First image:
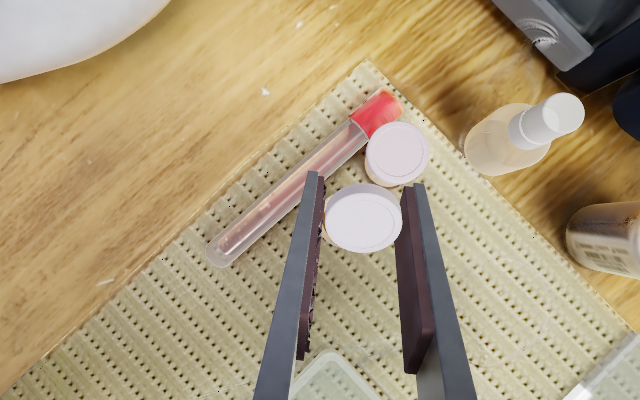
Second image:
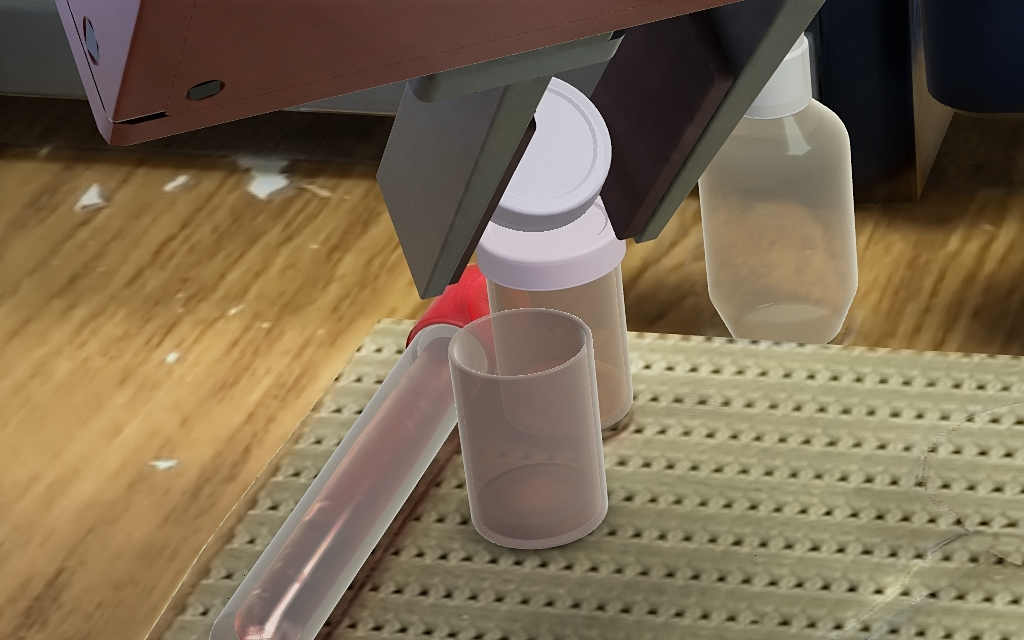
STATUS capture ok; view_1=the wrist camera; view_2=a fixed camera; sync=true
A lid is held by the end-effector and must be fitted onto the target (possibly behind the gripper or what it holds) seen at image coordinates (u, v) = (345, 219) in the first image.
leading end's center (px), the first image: (362, 213)
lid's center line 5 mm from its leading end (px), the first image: (363, 224)
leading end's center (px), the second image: (524, 159)
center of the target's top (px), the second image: (519, 342)
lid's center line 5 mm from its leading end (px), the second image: (531, 143)
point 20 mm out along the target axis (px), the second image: (505, 221)
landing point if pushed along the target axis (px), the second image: (544, 327)
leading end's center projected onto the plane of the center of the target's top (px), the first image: (358, 215)
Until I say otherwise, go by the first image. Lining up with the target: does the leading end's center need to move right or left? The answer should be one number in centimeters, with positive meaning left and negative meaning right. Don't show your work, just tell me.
+0.50
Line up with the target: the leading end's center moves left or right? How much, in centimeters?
0.50 cm left
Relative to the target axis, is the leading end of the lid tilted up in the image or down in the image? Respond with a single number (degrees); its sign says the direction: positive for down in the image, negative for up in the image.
-39
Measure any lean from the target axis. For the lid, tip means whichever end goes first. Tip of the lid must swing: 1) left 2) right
1
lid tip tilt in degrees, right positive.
2
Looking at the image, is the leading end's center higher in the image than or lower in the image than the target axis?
higher
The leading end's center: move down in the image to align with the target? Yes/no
yes
